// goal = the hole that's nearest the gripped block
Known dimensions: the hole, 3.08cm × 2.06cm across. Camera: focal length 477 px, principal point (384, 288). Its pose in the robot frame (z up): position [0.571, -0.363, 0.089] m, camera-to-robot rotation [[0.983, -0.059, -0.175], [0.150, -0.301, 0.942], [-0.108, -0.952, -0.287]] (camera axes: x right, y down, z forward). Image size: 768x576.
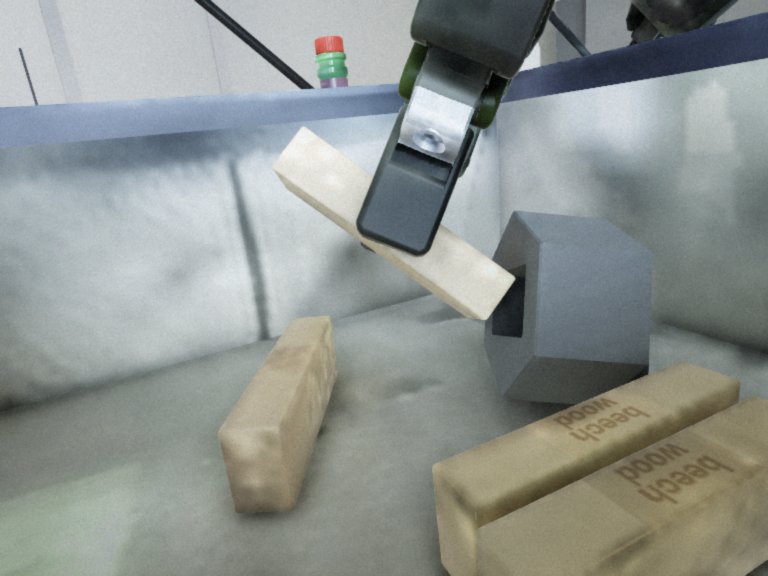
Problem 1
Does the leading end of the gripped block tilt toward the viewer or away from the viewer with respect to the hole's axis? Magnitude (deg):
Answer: Toward, 2 degrees
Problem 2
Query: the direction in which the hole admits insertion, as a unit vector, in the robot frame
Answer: [0.97, 0.17, -0.20]
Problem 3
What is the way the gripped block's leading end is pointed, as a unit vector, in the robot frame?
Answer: [0.76, -0.06, -0.65]
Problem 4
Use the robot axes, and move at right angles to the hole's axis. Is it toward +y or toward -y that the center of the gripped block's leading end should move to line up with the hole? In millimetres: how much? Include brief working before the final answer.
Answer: Move toward the bottom of the picture ≈ 0.4 mm, along [-0.14, -0.32, -0.94]
Move away from the viewer ≈ 0.3 mm, along [-0.22, 0.93, -0.29]
y: 0.4 × -0.32 + 0.3 × 0.93 = 0.2 mm
Answer: +y, 0.2 mm
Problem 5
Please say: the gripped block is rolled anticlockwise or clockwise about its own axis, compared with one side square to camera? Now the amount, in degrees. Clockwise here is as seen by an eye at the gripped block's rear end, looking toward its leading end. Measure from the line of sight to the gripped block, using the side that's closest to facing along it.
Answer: Anticlockwise, 10 degrees
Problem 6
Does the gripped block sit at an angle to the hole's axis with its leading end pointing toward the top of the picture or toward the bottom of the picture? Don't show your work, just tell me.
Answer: Down
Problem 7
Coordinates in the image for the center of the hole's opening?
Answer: (507, 303)
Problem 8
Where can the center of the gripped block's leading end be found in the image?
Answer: (490, 300)
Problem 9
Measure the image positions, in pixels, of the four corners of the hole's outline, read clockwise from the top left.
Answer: (495, 274), (526, 263), (522, 338), (491, 335)
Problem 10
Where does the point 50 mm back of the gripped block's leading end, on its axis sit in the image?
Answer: (359, 203)
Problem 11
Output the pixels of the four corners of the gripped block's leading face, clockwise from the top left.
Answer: (494, 282), (517, 277), (486, 321), (467, 319)
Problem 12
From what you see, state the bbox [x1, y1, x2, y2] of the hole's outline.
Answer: [491, 263, 526, 338]
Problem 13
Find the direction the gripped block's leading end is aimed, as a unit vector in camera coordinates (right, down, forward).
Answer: [0.81, 0.59, 0.00]
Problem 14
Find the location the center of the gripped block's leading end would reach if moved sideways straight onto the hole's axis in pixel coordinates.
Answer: (490, 301)
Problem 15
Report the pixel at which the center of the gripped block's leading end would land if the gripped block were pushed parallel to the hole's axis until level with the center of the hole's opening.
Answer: (507, 301)
